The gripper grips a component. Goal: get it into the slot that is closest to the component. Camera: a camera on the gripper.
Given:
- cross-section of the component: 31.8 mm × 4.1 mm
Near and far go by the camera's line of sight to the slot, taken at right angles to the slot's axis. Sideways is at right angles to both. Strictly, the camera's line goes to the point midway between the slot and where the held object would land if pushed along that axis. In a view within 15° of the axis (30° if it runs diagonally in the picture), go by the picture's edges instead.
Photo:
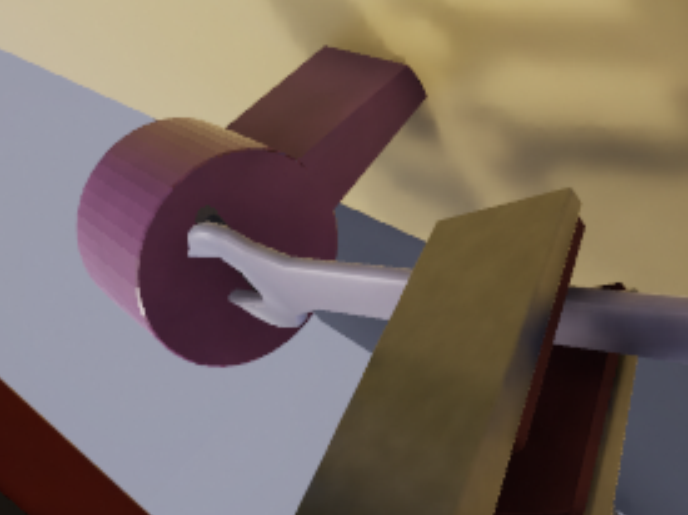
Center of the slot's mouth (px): (243, 260)
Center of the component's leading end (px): (210, 271)
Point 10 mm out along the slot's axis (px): (262, 272)
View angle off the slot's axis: 34.1°
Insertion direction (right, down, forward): [-0.52, -0.26, 0.82]
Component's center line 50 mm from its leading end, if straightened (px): (328, 351)
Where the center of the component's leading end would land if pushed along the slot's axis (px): (182, 252)
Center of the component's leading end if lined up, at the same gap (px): (273, 279)

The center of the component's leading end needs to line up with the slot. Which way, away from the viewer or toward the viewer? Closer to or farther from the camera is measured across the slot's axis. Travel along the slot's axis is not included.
Away

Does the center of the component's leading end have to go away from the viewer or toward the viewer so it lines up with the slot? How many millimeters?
Away, 16.3 mm

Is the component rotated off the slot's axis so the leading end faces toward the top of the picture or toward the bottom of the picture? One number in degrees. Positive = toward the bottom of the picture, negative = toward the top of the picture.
13.2
